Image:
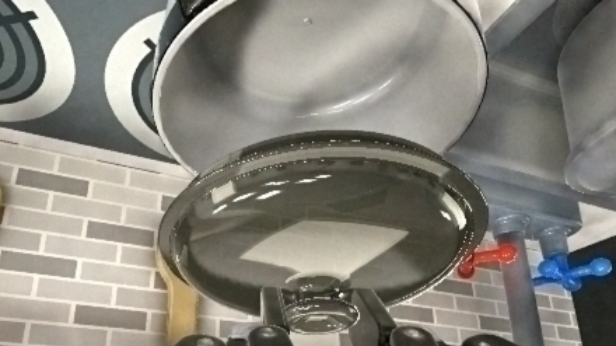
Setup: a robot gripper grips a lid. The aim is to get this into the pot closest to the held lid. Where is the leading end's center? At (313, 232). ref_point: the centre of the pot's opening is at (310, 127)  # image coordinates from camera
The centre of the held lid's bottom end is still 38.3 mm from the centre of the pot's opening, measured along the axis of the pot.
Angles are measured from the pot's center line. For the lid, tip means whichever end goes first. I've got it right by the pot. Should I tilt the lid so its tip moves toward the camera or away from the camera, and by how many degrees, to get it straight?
Tip toward the camera, 5°
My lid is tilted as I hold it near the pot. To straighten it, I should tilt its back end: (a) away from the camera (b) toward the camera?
a
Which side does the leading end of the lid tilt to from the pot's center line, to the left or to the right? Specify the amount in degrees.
Left, 2°
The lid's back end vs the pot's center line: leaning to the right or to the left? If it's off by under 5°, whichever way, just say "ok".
ok
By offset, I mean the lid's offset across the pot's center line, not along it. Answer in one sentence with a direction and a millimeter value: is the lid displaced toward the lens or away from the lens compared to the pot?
It is displaced 16.0 mm away from the lens.
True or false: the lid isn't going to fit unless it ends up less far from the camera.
True
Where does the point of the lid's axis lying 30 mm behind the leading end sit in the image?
(317, 301)
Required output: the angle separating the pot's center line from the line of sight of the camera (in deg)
51°
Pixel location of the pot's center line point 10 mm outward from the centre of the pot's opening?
(311, 148)
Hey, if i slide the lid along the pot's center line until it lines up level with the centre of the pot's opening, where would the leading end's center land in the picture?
(311, 152)
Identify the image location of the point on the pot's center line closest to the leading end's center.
(313, 213)
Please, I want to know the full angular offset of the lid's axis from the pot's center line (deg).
6°
